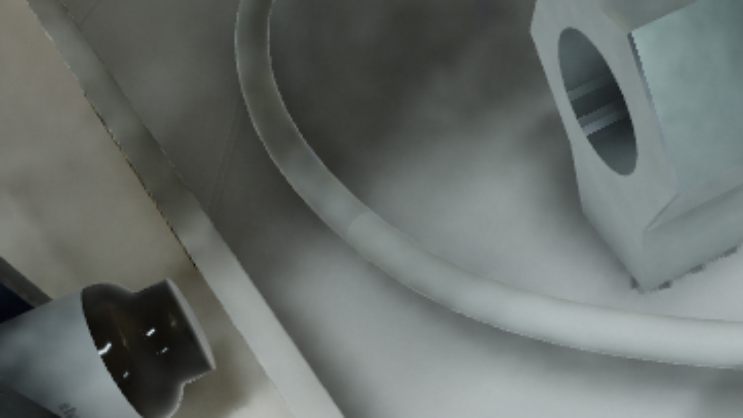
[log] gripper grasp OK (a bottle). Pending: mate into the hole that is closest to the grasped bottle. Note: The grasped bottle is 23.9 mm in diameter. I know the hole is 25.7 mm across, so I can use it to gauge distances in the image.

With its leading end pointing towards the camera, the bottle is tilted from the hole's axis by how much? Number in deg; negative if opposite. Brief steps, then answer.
If it were straight, the bottle would be seen about 101° from end-on
It's seen about 99° from end-on
Its rear end leans 101 - 99 = 2° nearer to the camera, so its leading end points further from the camera
So: -2
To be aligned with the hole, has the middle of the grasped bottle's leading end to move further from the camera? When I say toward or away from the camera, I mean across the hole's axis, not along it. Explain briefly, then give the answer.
Leading end at (190, 324), hole at (596, 103)
Gap along the axis ≈ 73.3 mm
Pushed straight in, it lands at (598, 131)
Its miss has a component of 8.7 px further from the camera
Scale that way ≈ 1.94 px/mm
Offset = 8.7 / 1.94 = 4.5 mm
So: No
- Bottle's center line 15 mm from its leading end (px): (98, 367)
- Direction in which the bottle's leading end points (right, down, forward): [0.88, -0.43, 0.17]
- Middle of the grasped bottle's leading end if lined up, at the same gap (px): (172, 302)
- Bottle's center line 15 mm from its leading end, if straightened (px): (99, 367)
